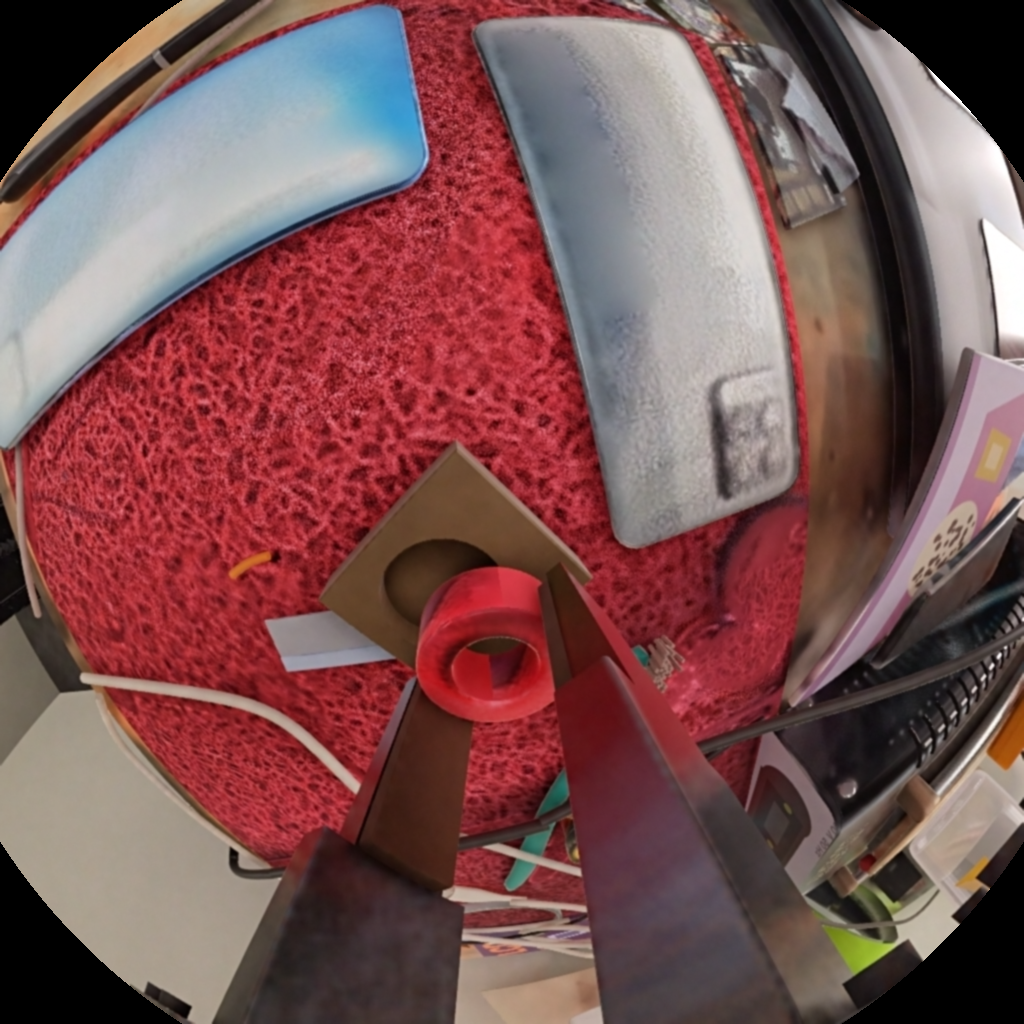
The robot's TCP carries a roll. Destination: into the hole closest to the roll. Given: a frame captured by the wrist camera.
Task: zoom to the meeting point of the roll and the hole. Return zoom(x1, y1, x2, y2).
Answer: zoom(310, 440, 650, 780)
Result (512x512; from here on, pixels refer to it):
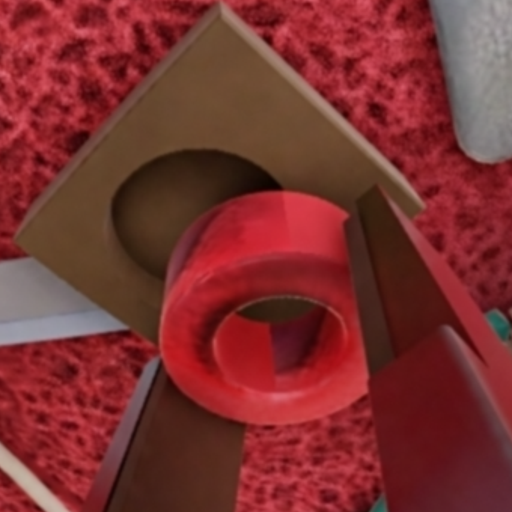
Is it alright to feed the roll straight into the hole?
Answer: No. Tilt the roll's back end 3 deg to the right and 4 deg toward the viewer, pivoting on its leading end. Move the roll 10.4 mm to the left and 1.4 mm toward the viewer. Then slide it straight in.
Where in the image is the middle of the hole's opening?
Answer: (200, 239)
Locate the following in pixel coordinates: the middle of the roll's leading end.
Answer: (273, 280)
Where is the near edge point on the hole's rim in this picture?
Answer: (189, 148)
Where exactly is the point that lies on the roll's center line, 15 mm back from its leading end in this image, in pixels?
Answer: (281, 349)
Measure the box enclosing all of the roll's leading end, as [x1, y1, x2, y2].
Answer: [168, 188, 377, 355]
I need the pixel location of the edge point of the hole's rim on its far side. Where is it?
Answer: (211, 317)
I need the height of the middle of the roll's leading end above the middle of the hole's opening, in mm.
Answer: 11.9 mm
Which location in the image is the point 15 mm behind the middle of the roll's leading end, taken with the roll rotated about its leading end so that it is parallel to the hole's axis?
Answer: (286, 343)
